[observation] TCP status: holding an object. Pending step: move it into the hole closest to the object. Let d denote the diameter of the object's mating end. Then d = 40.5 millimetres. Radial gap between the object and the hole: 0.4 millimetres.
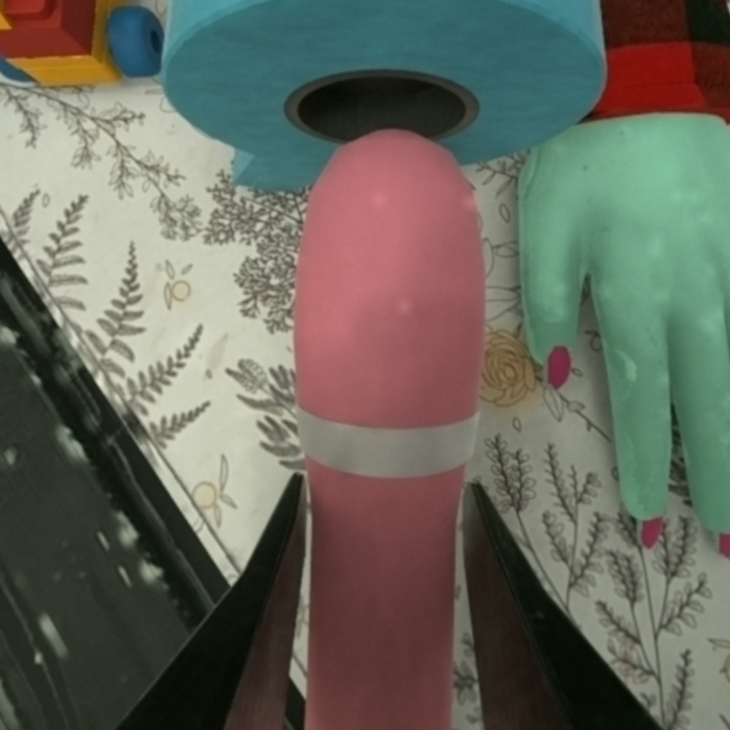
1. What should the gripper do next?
Swing the object's back end 7° toward the viewer, pivoting on its leading end. Shift the object 3.2 mm to the left and 6.7 mm toward the viewer. Then guide it straight in.

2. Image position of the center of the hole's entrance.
(381,115)

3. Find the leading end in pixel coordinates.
(393,135)

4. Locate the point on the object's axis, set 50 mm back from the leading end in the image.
(388,331)

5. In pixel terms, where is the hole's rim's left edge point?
(298,116)

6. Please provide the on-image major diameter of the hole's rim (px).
168 px

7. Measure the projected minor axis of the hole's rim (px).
67 px

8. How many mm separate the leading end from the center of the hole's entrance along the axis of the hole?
2.6 mm

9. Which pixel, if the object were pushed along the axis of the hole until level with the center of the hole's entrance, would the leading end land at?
(393,125)

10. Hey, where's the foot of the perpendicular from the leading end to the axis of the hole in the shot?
(381,125)
